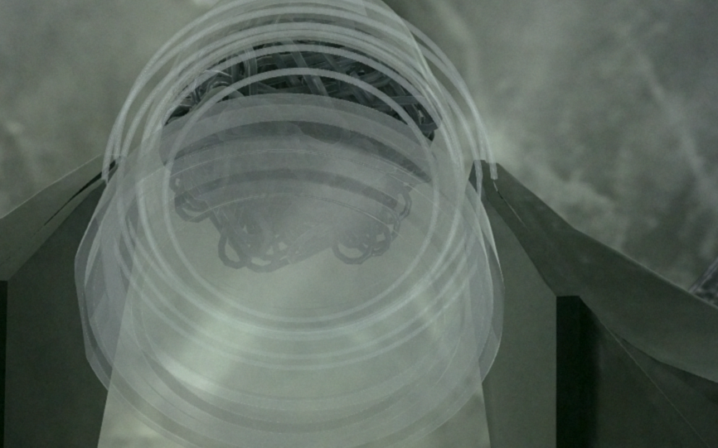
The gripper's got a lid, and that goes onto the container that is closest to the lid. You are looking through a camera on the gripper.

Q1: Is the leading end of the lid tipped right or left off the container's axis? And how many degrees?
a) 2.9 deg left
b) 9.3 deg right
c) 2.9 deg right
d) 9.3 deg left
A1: c
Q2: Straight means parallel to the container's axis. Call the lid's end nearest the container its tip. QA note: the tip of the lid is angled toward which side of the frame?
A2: Right
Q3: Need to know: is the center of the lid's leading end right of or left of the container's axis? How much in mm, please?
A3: 1.2 mm left
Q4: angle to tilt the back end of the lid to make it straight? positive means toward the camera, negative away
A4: +9.7°
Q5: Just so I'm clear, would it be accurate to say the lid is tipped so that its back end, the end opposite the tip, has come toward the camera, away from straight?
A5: No
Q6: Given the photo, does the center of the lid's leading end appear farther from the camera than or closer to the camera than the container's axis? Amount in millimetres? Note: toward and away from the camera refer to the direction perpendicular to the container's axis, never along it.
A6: 8.0 mm farther
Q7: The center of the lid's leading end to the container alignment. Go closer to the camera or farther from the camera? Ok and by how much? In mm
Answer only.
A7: 8.0 mm closer
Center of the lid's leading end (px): (293, 271)
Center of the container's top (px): (302, 204)
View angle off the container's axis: 23.6 deg
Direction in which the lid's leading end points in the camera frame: [0.00, -0.53, 0.85]
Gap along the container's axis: 6.1 mm
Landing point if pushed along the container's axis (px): (294, 252)
